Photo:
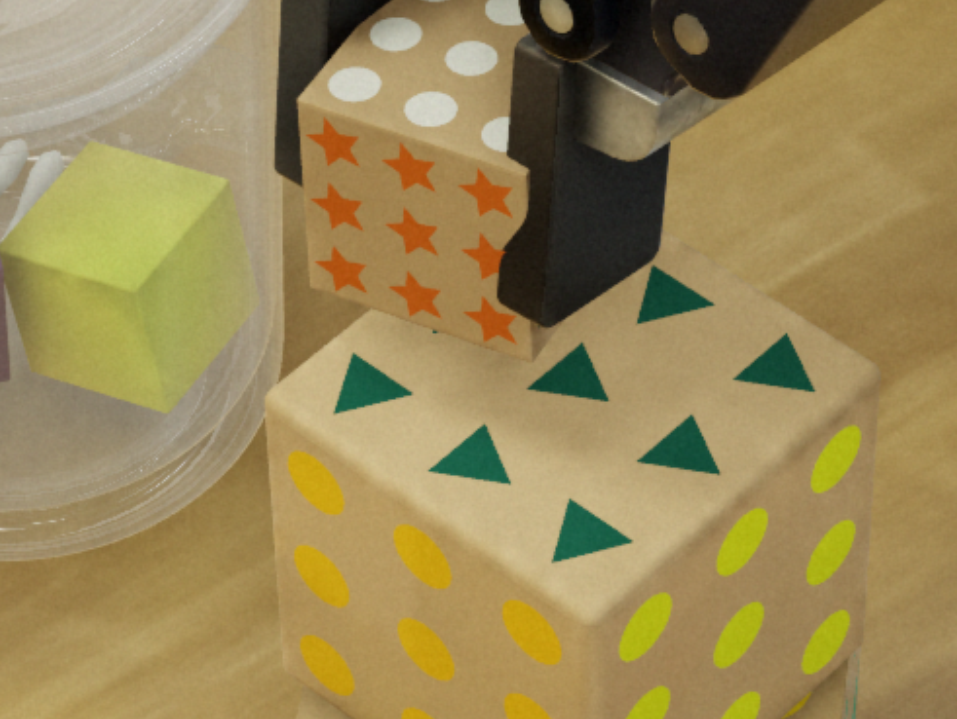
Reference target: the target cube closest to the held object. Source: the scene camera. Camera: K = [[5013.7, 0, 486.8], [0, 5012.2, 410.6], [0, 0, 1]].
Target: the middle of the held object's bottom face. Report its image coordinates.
[478, 250]
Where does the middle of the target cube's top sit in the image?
[573, 377]
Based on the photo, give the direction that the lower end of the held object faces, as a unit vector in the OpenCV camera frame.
[0.03, 0.71, 0.70]
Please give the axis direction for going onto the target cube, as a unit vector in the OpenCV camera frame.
[0.01, 0.67, 0.75]
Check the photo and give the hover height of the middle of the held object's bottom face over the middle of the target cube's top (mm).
21.7
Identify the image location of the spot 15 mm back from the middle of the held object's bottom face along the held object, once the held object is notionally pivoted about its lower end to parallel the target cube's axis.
[476, 161]
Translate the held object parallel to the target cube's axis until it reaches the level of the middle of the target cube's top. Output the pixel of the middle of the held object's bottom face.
[480, 374]
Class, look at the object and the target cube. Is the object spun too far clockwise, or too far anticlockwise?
anticlockwise
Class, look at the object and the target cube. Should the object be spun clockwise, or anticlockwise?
clockwise
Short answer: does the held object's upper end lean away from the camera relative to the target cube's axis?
yes
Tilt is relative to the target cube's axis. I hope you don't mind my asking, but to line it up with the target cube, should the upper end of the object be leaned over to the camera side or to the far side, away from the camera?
Camera side
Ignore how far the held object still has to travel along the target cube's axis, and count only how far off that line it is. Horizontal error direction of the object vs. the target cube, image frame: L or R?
L
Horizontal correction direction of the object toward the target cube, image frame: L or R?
R
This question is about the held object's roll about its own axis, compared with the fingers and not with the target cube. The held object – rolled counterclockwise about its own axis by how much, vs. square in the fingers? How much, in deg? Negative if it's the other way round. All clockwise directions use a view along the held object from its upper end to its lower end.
14
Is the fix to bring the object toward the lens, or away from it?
Toward the lens, 0.6 mm.
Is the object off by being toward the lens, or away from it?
Away from the lens, 0.6 mm.
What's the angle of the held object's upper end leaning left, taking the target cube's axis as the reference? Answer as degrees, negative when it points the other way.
1
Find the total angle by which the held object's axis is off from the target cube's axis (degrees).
4
